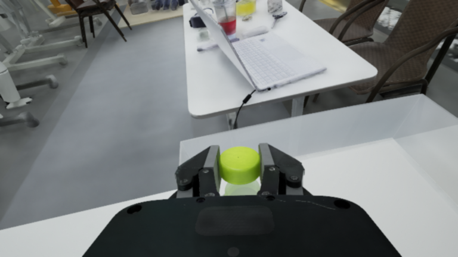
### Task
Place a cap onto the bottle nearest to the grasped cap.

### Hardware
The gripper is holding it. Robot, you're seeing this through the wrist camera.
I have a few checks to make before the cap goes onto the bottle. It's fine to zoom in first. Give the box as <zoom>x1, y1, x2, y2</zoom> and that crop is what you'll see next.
<zoom>200, 120, 300, 220</zoom>
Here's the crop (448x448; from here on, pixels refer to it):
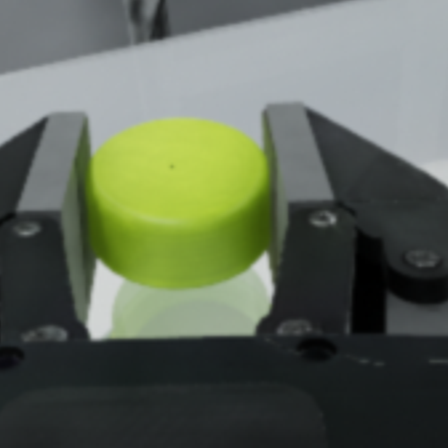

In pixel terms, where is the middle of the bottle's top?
(191, 311)

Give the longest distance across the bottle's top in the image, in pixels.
159 px

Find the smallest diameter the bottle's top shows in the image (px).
142 px

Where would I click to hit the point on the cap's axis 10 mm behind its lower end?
(177, 176)

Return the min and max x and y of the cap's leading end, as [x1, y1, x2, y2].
[88, 172, 272, 289]

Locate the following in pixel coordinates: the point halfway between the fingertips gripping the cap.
(179, 182)

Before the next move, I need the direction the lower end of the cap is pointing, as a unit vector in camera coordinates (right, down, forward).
[0.07, 0.88, 0.47]

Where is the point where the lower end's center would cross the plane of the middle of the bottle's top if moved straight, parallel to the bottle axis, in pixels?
(184, 252)

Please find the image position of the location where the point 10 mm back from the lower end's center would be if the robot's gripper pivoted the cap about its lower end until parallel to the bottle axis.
(174, 188)

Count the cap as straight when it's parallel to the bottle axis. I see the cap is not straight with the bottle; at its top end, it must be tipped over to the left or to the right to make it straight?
It must be tipped to the left.

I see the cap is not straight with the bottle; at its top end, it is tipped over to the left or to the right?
It is tipped to the right.

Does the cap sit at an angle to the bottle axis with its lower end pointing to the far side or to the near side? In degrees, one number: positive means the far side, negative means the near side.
-15

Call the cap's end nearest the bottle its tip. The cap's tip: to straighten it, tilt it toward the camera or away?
Away, by 15°.

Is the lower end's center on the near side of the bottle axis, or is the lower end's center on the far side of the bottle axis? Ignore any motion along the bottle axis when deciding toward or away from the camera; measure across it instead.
far side

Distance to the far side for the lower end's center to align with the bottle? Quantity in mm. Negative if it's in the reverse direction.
-11

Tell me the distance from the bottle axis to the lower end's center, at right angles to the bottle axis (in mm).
11 mm
